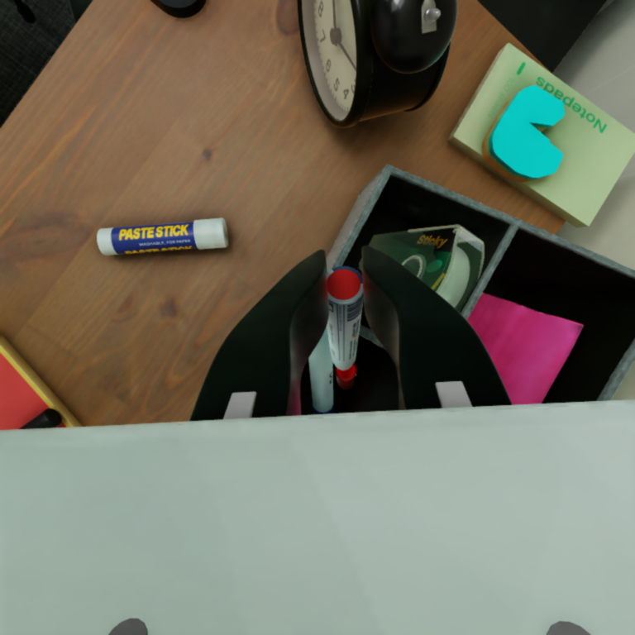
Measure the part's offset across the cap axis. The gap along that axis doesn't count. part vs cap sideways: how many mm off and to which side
1.5 mm, left
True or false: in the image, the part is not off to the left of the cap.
False
